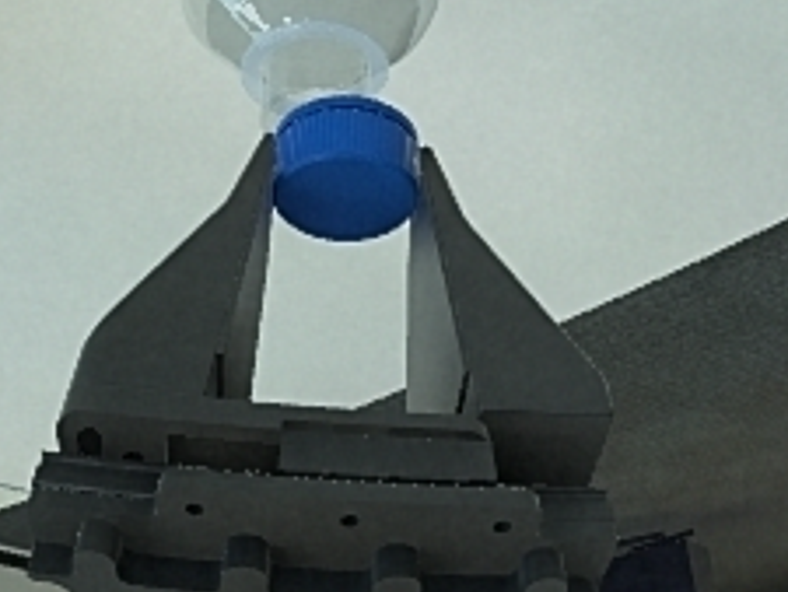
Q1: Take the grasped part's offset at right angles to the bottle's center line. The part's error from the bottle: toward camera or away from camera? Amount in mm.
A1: Away from camera, 3.1 mm.
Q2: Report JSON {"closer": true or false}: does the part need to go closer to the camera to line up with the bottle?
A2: {"closer": true}
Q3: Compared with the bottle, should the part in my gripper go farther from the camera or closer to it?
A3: It should go closer to the camera.
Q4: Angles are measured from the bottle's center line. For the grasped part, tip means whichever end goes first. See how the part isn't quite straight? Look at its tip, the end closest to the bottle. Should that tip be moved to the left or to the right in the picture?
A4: Left
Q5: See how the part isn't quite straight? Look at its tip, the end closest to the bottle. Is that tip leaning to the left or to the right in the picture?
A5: Right
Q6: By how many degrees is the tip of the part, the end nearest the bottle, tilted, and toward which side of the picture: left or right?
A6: 4° to the right
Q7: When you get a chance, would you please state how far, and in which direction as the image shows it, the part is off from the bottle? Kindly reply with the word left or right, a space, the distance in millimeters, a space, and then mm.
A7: right 5.7 mm
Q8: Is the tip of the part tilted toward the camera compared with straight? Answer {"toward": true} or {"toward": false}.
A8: {"toward": false}
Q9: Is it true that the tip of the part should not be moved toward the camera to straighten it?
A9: No
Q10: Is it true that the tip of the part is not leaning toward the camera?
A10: Yes
